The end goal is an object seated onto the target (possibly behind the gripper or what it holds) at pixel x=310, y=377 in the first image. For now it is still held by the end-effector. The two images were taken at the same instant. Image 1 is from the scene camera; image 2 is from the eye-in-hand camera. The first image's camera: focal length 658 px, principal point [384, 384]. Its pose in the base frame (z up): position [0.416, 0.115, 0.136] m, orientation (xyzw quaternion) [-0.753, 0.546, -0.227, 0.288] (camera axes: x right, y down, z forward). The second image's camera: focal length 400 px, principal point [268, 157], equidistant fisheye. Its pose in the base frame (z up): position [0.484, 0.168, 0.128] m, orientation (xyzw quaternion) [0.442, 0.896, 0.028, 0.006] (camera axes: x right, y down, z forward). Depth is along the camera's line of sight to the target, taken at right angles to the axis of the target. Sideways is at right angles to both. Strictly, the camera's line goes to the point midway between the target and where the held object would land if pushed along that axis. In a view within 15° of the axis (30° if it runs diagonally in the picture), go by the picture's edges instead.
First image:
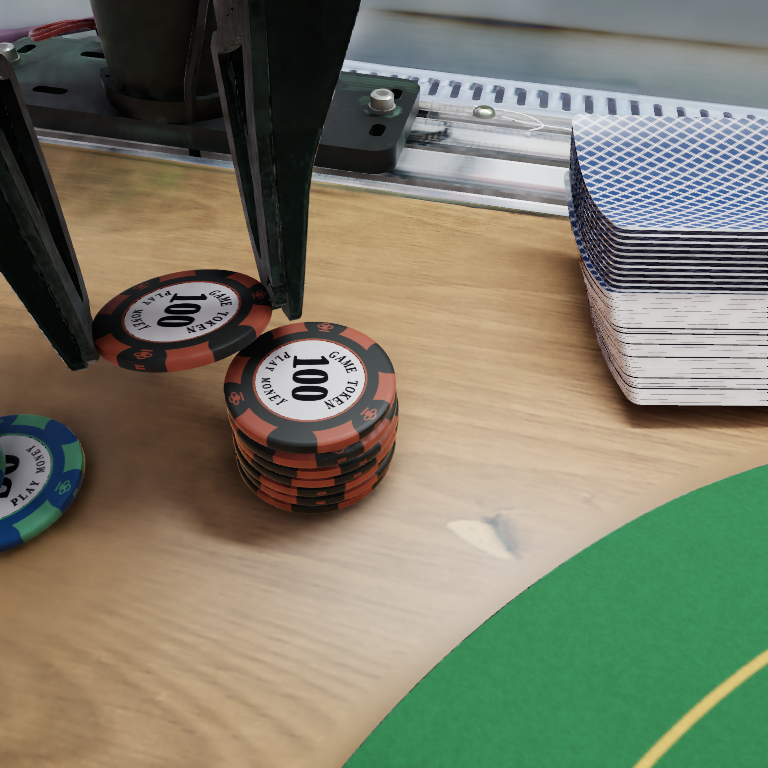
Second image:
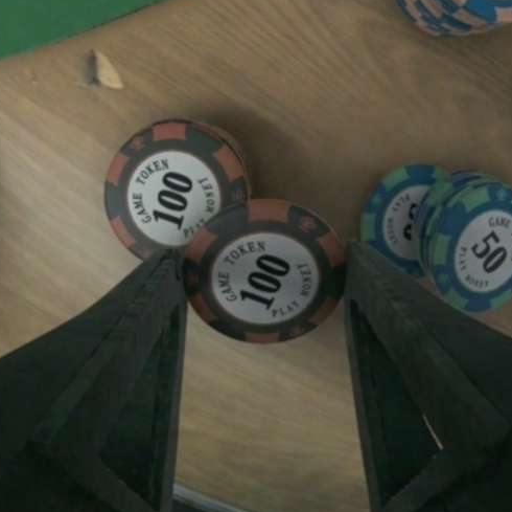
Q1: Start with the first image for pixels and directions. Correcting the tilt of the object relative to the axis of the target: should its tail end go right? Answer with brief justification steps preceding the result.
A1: Leading end at [185, 321]
10 mm back along its center line: [174, 283]
If it were straight, that would be at [176, 287]
The difference has a component of 1.7 px left
At about 4.76 px/mm, that's 1.7 / 4.76 = 0.4 mm
Its tail end leans asin(0.4 / 10) = 2° that way, so its leading end points right
=> yes

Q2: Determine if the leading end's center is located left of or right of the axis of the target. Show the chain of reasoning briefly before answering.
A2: Leading end at [185, 321], target at [310, 377]
Gap along the axis ≈ 9.5 mm
Pushed straight on, it lands at [193, 351]
Its miss has a component of 111.0 px left
Scale that way ≈ 4.34 px/mm
Offset = 111.0 / 4.34 = 25.6 mm
=> left

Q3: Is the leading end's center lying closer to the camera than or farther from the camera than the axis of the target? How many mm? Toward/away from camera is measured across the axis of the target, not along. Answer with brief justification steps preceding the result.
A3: The first image: leading end at [185, 321], target at [310, 377]
The second image: leading end at [264, 274], target at [172, 199]
Let g be the gap along the axis, d the offset away from the first image's camera, and s the offset to the right in the first image
s ≈ -25.6 mm
In the first image it looks 14.8 mm out along the axis: 0.69 g + 0.72 d + 0.09 s = 14.8
In the second image it looks 27.8 mm across the axis (down is positive): 0.76 d - 0.65 s = 27.8
Solving: g = 9.5 mm, d = 14.7 mm
=> 14.7 mm farther

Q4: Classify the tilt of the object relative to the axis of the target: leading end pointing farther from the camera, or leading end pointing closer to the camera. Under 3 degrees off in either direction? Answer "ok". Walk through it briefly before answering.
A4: Leading end at [185, 321]
10 mm back along its center line: [174, 283]
If it were straight, that would be at [176, 287]
The difference has a component of 4.9 px farther from the camera
At about 2.83 px/mm, that's 4.9 / 2.83 = 1.7 mm
Its tail end leans asin(1.7 / 10) = 10° that way, so its leading end points closer to the camera
=> closer
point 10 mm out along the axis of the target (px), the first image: [307, 345]
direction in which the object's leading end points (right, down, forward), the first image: [0.05, 0.79, 0.61]
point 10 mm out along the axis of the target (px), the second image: [163, 206]
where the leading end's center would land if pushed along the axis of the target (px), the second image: [264, 262]

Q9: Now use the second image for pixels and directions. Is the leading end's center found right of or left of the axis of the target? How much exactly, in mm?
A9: 29.0 mm right

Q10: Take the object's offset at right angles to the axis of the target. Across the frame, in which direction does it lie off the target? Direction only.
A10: right
